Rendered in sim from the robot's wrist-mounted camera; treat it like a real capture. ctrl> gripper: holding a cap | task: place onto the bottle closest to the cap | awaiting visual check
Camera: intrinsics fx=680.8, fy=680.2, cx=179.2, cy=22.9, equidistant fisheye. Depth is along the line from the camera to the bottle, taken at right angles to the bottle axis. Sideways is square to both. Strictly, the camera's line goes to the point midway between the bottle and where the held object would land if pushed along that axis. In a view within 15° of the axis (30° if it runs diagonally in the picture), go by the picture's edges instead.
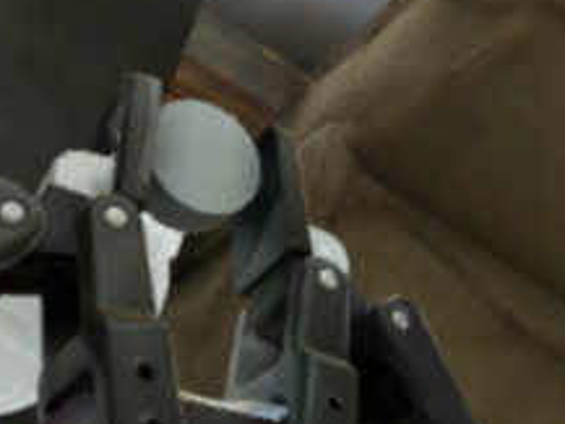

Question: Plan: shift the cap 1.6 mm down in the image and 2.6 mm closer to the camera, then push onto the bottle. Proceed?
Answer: Yes. It's already straight, so go ahead.
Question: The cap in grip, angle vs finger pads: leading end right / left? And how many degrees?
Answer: Left, 0.1°
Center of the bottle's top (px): (144, 220)
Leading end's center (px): (182, 176)
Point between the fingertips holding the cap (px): (198, 126)
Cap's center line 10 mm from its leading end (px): (201, 158)
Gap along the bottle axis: 21.0 mm
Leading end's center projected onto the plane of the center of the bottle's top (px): (146, 210)
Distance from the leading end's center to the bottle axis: 3.0 mm
